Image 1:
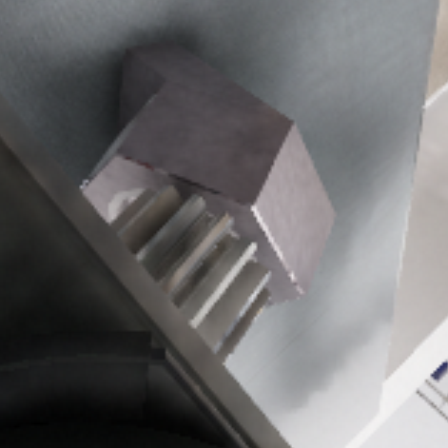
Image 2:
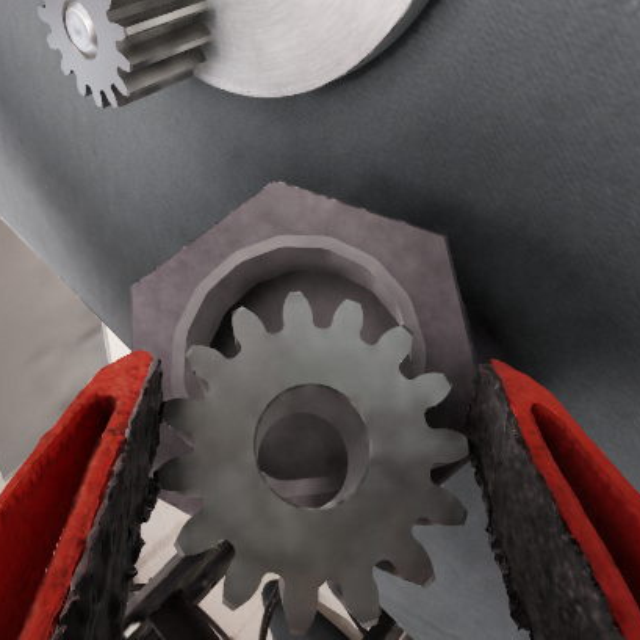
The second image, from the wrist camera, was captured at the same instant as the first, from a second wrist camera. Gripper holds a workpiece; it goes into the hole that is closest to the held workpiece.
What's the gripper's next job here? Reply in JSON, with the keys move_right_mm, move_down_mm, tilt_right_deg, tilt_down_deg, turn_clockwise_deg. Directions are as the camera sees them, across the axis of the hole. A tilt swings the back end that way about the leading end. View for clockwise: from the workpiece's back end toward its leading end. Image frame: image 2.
{"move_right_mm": -2.5, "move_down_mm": -19.1, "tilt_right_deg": -12, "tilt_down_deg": 1, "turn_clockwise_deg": 0}
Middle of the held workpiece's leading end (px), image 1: (199, 250)
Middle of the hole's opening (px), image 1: (180, 245)
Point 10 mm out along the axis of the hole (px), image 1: (165, 273)
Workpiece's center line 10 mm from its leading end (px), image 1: (176, 277)
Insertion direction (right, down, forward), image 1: [0.45, -0.71, 0.54]
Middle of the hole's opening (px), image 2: (293, 354)
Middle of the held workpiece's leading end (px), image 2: (302, 460)
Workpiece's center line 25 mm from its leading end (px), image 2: (312, 444)
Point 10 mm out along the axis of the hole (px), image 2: (284, 343)
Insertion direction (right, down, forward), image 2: [0.19, 0.43, 0.88]
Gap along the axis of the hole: 7.9 mm
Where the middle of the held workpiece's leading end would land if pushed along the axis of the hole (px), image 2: (309, 463)
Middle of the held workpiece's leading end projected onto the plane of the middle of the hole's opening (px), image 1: (211, 227)

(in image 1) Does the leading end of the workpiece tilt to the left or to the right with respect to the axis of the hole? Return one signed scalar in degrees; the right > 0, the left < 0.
11.1

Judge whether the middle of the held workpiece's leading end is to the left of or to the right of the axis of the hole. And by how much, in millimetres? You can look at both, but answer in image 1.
Right, 5.1 mm

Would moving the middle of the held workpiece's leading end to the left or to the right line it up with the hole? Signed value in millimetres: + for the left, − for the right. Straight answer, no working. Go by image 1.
5.1

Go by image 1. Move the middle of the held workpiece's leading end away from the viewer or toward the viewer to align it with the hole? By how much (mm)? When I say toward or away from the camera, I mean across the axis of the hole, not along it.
Away, 18.6 mm

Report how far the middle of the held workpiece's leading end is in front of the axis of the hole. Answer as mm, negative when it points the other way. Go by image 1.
18.6
